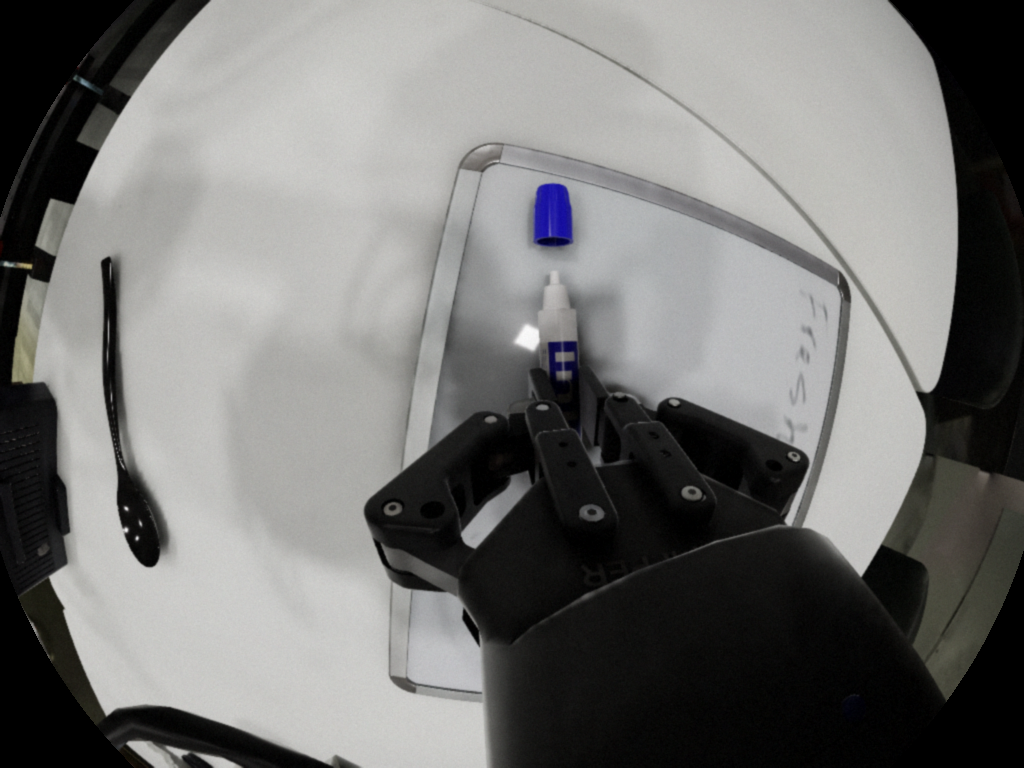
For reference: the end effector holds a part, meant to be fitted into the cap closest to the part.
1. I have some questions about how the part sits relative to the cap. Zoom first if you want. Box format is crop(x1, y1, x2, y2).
crop(490, 180, 640, 330)
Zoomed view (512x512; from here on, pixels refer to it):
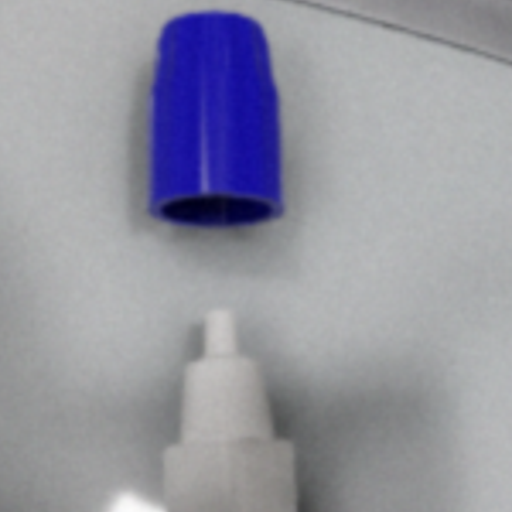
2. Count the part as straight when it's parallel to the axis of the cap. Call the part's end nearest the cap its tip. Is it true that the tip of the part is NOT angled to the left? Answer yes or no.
no
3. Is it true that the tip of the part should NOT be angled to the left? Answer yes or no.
yes
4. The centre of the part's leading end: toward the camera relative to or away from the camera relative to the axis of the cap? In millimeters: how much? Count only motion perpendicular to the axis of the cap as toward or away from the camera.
away, 3 mm
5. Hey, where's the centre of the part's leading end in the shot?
(219, 313)
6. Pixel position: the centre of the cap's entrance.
(216, 210)
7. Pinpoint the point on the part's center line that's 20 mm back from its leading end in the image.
(228, 458)
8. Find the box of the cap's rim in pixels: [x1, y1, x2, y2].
[160, 195, 272, 224]
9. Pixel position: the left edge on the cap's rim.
(160, 210)
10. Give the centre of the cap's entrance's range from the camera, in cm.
17.4 cm
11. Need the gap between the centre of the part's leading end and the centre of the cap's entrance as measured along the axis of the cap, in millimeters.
14 mm
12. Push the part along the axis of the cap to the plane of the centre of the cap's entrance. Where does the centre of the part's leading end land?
(217, 216)
